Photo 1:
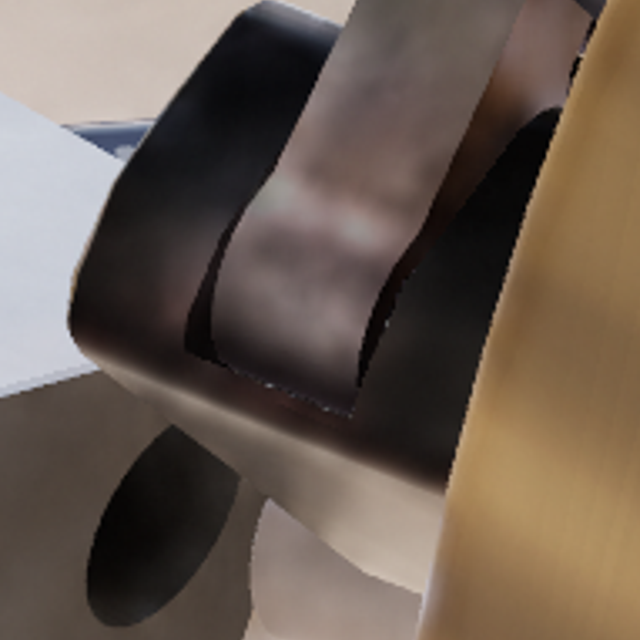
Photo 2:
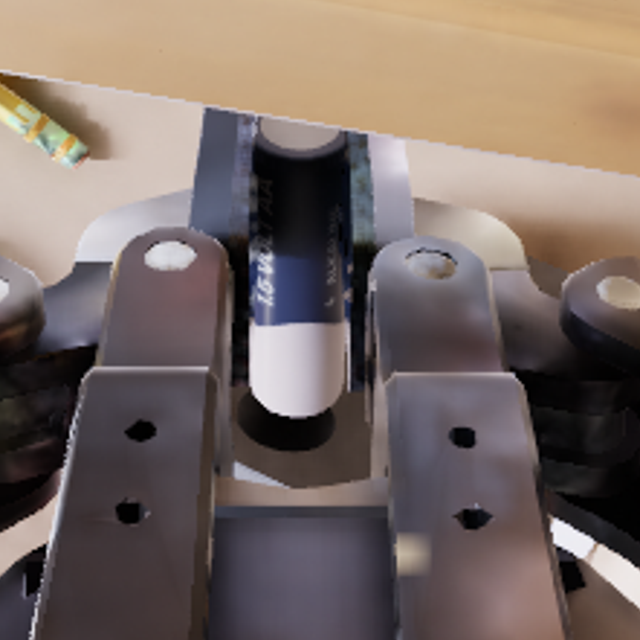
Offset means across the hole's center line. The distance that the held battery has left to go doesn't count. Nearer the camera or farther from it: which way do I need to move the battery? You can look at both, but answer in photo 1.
Farther from it.

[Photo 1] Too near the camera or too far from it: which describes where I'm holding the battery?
Too near the camera.

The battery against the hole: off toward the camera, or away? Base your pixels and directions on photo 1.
toward the camera

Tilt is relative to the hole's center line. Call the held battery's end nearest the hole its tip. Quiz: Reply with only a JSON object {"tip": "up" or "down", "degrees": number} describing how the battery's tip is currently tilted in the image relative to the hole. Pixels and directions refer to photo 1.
{"tip": "down", "degrees": 12}

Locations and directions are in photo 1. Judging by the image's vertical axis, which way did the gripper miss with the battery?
Up
